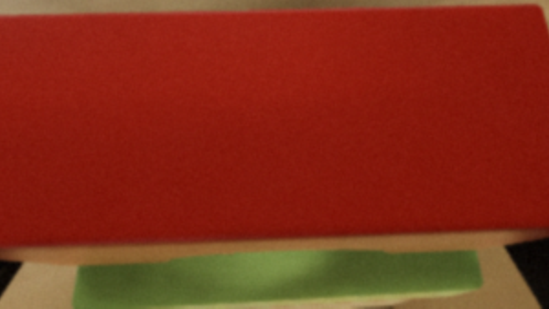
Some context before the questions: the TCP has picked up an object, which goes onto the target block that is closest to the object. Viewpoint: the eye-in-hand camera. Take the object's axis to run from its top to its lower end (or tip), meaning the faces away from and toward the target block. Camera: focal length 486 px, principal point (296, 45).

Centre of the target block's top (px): (278, 193)
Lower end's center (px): (276, 173)
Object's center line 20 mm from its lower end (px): (274, 137)
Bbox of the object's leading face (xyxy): [65, 94, 485, 266]
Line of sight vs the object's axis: 12°
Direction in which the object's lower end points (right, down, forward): [-0.02, 0.44, 0.90]
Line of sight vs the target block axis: 14°
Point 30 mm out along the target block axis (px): (276, 121)
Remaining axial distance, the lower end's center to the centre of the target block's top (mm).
Unclear from nearly end-on: roughly 1 to 12 mm. A side view would settle it.
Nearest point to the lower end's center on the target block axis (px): (278, 187)
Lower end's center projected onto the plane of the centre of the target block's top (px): (277, 180)
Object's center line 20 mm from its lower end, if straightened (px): (275, 124)
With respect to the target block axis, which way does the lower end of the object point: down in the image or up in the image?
Up
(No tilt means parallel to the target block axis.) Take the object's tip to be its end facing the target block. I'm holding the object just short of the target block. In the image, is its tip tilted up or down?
Up
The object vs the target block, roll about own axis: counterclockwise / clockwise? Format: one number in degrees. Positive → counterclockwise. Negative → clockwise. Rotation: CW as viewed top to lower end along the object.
-1
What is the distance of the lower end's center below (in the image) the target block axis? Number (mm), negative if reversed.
-2
